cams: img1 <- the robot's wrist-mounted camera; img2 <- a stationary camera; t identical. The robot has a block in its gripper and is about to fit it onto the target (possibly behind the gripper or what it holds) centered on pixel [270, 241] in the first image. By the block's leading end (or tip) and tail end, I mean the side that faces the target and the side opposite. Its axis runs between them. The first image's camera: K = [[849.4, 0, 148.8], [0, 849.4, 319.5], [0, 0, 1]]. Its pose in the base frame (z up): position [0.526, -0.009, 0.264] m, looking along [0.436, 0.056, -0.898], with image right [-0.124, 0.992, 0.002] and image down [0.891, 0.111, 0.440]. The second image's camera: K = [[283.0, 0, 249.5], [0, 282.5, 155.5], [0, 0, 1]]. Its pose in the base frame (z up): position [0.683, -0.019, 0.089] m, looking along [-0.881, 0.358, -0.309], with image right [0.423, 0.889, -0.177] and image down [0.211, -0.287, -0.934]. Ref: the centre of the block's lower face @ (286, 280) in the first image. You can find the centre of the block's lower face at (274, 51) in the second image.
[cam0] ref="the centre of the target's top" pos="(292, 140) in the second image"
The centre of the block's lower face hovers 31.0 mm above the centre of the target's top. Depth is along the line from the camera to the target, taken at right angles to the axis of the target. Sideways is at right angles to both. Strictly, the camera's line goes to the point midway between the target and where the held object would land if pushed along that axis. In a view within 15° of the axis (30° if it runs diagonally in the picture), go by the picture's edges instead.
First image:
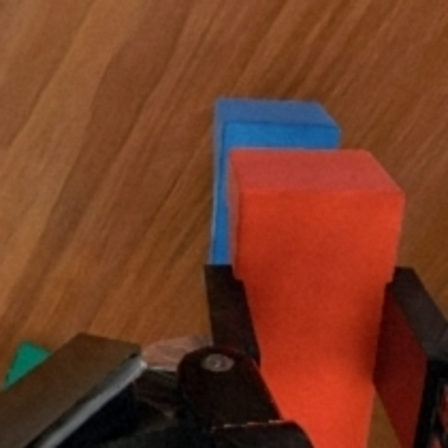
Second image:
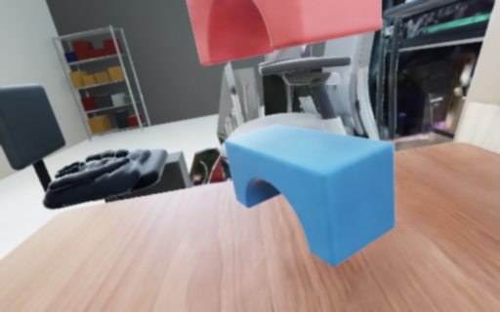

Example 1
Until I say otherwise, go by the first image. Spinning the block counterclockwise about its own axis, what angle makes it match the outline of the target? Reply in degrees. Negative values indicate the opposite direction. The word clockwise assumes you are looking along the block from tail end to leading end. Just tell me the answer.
-1

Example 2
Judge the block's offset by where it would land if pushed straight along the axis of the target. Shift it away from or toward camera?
Away

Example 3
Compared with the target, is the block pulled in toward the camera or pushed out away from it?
Pulled in
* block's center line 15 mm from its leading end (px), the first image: (296, 309)
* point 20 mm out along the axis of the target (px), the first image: (281, 271)
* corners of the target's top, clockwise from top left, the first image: (223, 121), (342, 126), (312, 347), (206, 343)
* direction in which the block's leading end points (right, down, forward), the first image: [0.01, -0.44, 0.90]
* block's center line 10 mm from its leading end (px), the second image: (269, 19)
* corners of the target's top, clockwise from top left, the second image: (222, 140), (276, 123), (396, 141), (323, 174)
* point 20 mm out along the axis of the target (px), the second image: (285, 84)
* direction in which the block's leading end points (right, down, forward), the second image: [0.18, 0.93, 0.32]
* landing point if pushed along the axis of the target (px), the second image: (286, 140)
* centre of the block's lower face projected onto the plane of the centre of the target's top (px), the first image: (268, 232)

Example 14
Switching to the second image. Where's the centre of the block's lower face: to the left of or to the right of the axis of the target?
left

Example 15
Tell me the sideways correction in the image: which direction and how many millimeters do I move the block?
Right, 2 mm
